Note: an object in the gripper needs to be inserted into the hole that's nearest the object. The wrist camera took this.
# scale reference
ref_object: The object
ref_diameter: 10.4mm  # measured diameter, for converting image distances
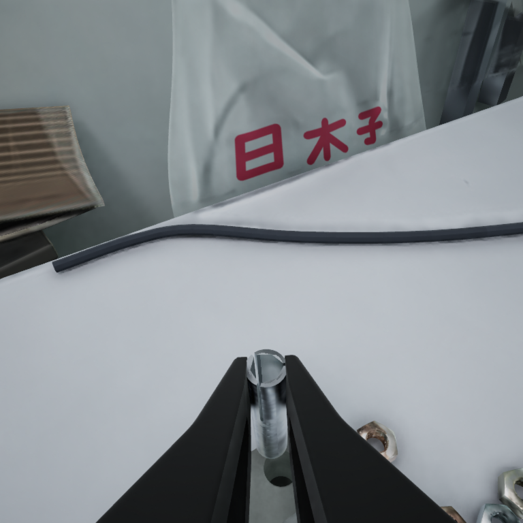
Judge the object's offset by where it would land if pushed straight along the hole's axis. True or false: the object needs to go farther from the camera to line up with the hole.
False
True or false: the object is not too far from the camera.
False
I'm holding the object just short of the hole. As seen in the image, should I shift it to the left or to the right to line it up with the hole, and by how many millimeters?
To the right, 2.8 mm
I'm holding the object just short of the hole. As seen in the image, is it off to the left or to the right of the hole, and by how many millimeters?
To the left, 2.8 mm
